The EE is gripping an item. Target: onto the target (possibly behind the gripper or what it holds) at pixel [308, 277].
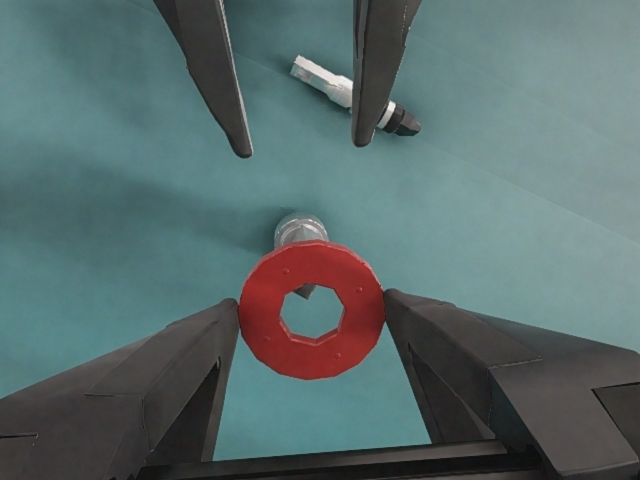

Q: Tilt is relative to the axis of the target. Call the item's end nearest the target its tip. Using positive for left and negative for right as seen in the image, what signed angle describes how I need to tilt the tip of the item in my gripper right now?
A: 2°
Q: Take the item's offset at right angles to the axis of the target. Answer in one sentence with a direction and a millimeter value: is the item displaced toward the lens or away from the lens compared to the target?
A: It is displaced 5.8 mm away from the lens.
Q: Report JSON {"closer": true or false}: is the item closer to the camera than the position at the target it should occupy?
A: {"closer": false}
